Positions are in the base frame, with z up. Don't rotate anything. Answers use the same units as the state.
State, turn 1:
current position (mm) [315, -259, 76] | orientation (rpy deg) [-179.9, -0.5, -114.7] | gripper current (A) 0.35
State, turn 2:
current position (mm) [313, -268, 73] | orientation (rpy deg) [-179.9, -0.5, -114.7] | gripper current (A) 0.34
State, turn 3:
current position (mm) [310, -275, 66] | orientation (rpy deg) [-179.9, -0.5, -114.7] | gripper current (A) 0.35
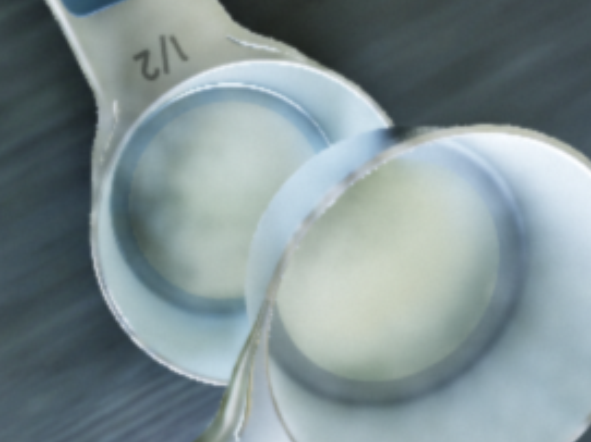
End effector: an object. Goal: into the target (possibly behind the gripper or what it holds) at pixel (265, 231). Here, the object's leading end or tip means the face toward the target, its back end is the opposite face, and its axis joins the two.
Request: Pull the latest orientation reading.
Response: [-179.9, -0.5, -114.7]
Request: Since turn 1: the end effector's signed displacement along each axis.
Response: [-5, -16, -10]
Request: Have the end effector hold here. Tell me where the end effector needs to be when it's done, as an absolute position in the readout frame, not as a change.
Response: [310, -275, 66]
